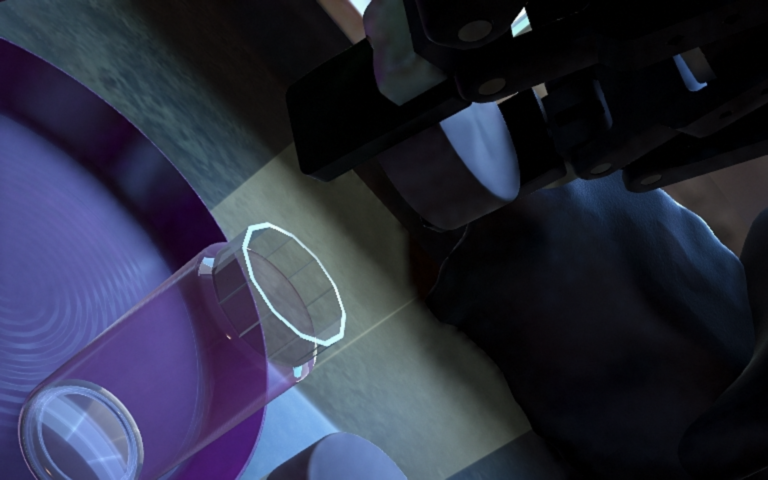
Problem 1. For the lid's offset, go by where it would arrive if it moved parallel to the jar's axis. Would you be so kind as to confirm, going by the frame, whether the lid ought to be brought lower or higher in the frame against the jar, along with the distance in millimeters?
Lower, 9 mm
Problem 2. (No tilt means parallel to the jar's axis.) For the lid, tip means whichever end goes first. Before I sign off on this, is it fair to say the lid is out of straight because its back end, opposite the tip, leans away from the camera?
No
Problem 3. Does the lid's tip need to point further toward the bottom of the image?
Yes
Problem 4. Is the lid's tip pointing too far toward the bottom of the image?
No
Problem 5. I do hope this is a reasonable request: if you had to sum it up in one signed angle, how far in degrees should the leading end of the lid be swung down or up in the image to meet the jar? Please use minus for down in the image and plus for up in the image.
-9°
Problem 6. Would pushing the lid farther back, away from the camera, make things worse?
No
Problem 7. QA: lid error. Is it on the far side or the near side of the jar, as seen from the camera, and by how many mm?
Near side, 6 mm
